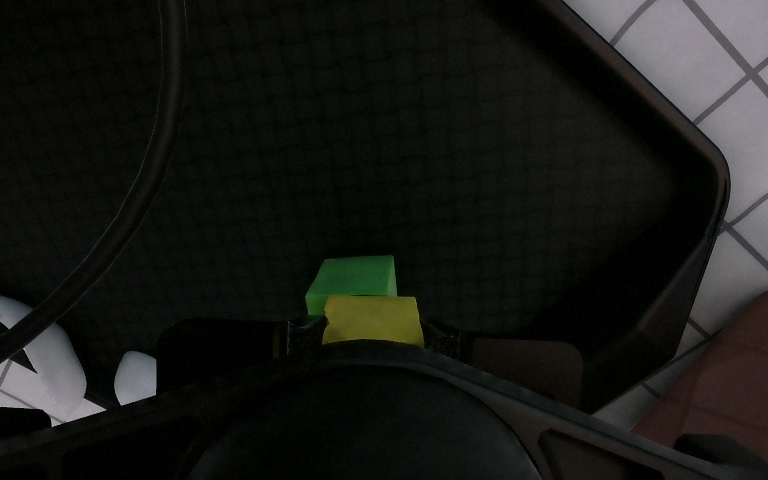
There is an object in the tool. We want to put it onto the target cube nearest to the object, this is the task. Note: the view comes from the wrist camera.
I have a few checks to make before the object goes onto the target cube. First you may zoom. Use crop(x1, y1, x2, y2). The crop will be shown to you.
crop(230, 220, 480, 470)
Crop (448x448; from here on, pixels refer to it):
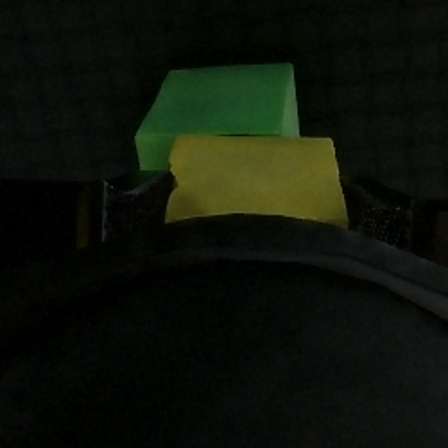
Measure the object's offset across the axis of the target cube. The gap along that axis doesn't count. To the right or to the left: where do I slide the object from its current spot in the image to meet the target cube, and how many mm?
To the left, 9 mm
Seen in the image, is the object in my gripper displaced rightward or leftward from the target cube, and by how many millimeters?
Rightward, 9 mm
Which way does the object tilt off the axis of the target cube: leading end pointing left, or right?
left
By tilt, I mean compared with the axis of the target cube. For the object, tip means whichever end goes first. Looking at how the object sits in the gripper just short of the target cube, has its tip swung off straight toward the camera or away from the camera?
Its tip has swung 10° away from the camera.
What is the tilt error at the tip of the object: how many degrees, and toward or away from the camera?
10° away from the camera
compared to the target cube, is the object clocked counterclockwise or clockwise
clockwise
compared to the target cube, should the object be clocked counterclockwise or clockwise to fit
counterclockwise
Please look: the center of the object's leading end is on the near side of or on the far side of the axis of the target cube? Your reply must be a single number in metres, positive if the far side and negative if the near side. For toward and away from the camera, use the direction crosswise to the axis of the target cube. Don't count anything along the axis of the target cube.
-0.005
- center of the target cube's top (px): (214, 196)
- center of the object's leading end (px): (253, 200)
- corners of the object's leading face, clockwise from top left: (176, 131), (333, 135), (325, 264), (177, 261)
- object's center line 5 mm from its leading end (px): (253, 211)
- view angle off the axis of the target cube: 39°
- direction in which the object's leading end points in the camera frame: [-0.02, -0.28, 0.96]
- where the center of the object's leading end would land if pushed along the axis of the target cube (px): (255, 189)
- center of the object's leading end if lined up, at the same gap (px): (211, 207)
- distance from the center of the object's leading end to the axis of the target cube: 0.010 m
